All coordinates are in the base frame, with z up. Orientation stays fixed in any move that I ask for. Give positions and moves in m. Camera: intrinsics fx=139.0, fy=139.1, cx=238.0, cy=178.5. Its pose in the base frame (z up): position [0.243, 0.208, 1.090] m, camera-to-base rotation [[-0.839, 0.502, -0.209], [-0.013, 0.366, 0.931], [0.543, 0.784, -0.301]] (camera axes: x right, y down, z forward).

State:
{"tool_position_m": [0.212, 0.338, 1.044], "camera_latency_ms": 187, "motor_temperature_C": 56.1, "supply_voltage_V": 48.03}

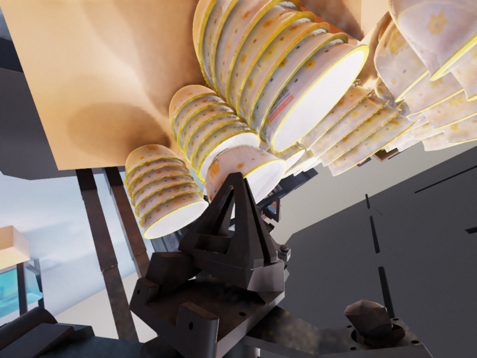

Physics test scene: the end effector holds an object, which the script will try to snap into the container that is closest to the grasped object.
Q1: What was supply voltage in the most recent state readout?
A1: 48.03 V
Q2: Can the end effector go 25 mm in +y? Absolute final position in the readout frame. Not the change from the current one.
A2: [0.212, 0.363, 1.044]
